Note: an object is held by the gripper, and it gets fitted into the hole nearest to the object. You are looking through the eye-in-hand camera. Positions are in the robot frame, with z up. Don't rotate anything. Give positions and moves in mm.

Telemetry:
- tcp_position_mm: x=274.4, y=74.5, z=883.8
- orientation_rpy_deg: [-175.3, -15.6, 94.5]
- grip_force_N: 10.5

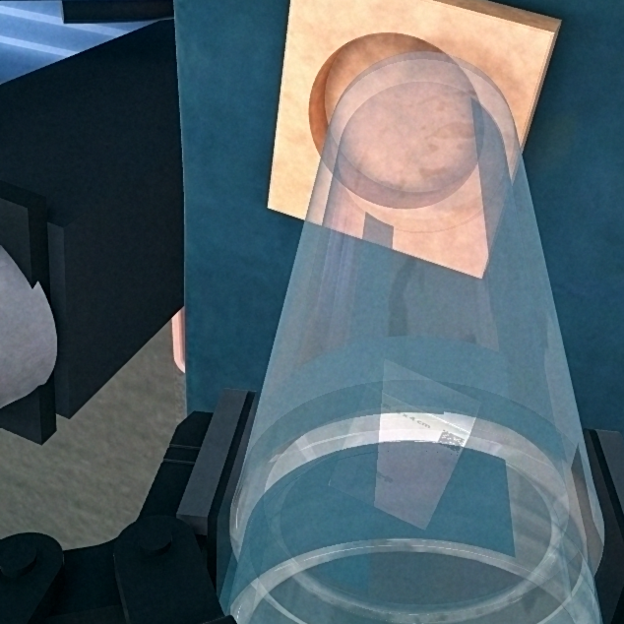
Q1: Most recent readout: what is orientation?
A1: [-175.3, -15.6, 94.5]
